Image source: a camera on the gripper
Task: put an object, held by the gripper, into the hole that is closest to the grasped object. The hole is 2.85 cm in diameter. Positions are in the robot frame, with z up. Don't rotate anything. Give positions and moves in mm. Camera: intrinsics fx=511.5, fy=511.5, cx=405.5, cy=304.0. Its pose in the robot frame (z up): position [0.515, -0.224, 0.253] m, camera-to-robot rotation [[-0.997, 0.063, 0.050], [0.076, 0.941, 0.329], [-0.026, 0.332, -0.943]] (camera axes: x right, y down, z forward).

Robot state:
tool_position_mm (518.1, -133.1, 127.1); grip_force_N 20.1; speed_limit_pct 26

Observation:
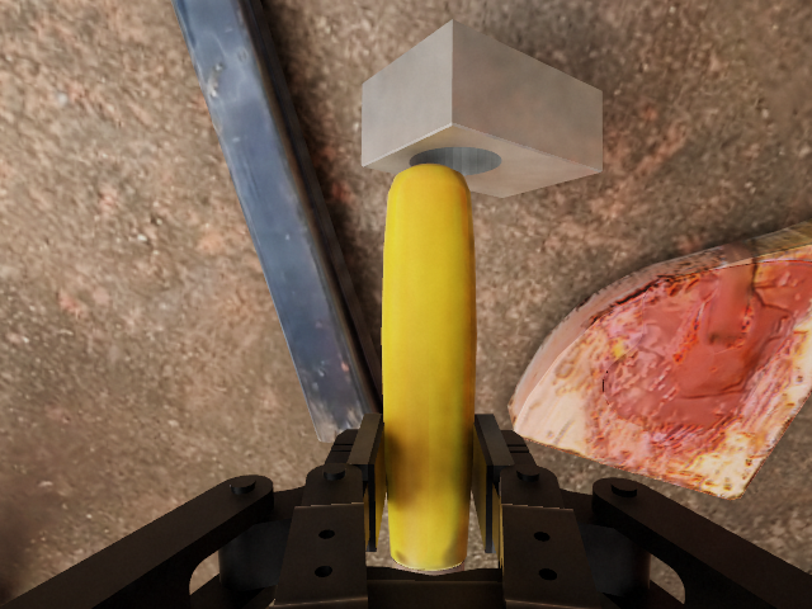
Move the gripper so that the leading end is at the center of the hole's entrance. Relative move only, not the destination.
(-8.1, -1.5, -4.2)
